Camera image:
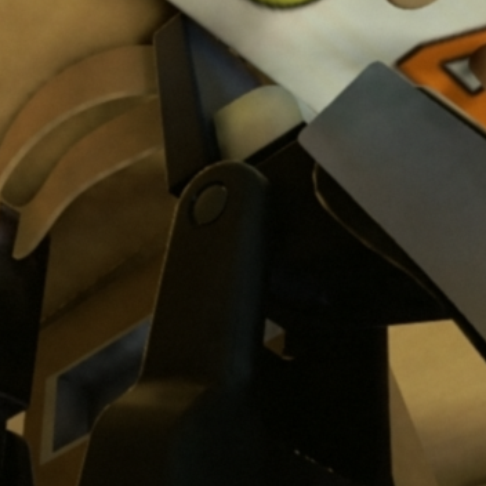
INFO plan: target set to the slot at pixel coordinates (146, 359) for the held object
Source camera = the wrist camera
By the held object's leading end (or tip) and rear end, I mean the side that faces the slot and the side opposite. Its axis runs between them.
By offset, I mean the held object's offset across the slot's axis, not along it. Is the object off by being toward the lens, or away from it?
Toward the lens, 7 mm.
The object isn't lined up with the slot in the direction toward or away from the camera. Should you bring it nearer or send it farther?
Farther
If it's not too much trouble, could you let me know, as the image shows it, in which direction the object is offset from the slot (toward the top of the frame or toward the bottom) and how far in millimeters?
Toward the top of the frame, 27 mm
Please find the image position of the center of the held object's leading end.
(108, 171)
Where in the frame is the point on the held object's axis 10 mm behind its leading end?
(69, 144)
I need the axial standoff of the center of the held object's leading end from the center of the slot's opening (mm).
34
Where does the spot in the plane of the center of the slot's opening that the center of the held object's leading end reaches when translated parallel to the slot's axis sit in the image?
(224, 250)
